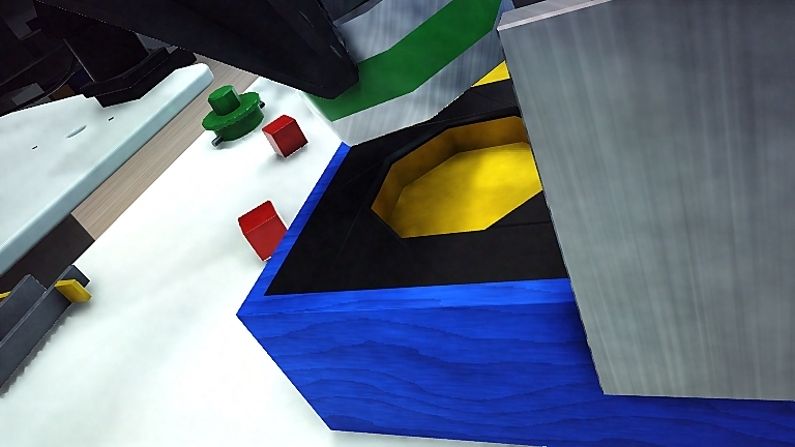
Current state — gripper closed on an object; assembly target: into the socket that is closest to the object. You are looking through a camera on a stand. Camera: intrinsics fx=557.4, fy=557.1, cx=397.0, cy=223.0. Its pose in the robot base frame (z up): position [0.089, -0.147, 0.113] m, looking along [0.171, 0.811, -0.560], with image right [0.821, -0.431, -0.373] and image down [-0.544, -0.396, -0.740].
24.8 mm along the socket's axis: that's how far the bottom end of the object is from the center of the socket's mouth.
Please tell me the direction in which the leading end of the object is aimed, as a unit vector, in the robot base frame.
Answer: [0.12, -0.06, -0.99]

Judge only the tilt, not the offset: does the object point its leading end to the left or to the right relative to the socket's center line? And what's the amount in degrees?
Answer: 8° right

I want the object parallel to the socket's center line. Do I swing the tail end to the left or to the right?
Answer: Right

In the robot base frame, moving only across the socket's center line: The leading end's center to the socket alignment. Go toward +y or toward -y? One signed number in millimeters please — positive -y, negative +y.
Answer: -0.6

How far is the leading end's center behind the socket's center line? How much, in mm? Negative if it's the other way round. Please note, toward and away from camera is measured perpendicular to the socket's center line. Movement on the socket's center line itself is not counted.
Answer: -1.4

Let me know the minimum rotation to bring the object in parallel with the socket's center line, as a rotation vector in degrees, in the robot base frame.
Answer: [3, 7, 0]

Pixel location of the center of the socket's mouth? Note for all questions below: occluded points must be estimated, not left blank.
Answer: (461, 165)

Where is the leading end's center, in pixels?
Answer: (416, 74)

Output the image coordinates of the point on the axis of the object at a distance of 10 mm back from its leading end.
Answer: (391, 30)

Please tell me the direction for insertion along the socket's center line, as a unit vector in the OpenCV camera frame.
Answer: [0.37, 0.74, 0.56]

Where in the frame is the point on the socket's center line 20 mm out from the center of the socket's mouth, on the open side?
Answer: (431, 88)

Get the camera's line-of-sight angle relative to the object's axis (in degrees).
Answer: 70

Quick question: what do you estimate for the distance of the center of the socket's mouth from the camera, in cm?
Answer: 12.9 cm

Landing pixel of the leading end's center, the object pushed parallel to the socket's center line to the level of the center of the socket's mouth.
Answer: (454, 171)

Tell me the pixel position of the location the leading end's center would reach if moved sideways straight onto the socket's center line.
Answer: (423, 68)
